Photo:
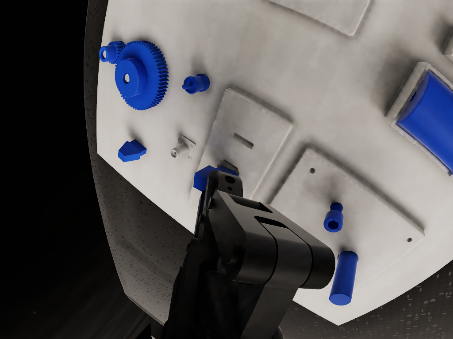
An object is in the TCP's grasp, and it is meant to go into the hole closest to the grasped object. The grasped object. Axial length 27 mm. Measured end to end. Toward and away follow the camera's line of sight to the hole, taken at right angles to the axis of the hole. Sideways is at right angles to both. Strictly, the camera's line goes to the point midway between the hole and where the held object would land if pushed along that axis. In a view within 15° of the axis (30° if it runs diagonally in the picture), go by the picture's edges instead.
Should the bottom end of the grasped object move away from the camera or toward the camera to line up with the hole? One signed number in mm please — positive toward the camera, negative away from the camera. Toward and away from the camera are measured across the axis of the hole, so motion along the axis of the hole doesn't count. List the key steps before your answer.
Leading end at [227, 172], hole at [228, 168]
Gap along the axis ≈ 1.5 mm
Pushed straight in, it lands at [228, 171]
Its miss has a component of 2.1 px away from the camera
Scale that way ≈ 1.01 px/mm
Offset = 2.1 / 1.01 = 2.1 mm
Answer: 2.1
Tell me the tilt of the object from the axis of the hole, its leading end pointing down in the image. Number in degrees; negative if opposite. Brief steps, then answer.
Leading end at [227, 172]
20 mm back along its center line: [211, 182]
If it were straight, that would be at [213, 185]
The difference has a component of 3.3 px up in the image
At about 1.45 px/mm, that's 3.3 / 1.45 = 2.3 mm
Its back end leans asin(2.3 / 20) = 7° that way, so its leading end points down in the image
Answer: 7
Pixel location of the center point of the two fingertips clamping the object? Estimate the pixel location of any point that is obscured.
[219, 194]
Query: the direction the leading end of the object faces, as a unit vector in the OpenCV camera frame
[0.55, -0.34, 0.77]
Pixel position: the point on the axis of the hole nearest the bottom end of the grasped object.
[227, 169]
